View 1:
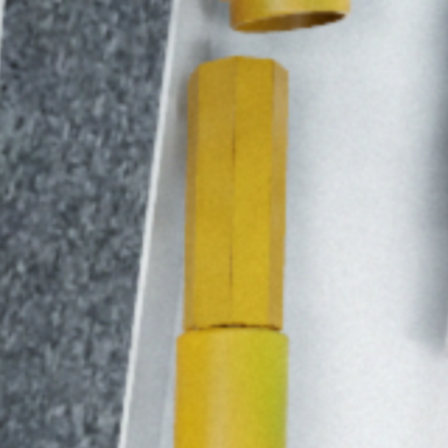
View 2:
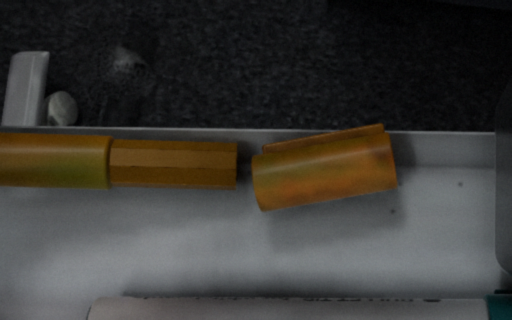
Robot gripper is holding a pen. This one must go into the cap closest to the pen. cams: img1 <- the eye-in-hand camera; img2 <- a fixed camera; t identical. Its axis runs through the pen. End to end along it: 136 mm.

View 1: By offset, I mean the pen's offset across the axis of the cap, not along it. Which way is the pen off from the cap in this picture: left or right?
left
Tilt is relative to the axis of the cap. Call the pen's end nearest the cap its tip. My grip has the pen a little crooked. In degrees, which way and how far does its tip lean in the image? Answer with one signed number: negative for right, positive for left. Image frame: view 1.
-3.0°
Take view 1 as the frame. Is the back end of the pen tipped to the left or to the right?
left
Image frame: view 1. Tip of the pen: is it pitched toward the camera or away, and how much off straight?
Away, 14.6°
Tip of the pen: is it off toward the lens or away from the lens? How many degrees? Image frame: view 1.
Away from the lens, 14.6°
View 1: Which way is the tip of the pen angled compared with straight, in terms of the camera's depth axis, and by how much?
Away from the camera, 14.6°
